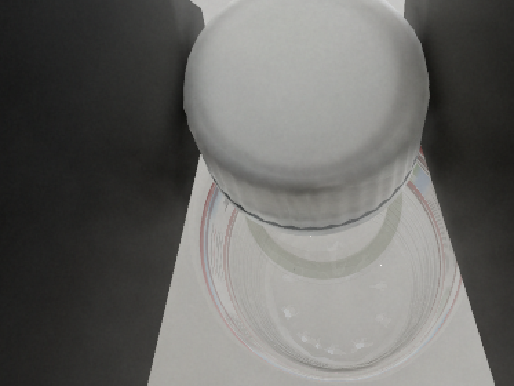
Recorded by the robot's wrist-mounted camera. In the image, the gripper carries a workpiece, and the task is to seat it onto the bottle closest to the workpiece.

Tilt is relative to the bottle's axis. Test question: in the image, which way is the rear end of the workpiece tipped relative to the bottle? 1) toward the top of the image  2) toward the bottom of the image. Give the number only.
1

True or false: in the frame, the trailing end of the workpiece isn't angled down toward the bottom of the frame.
True

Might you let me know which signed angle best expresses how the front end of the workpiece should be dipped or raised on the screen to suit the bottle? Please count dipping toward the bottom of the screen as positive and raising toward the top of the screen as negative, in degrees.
-6°
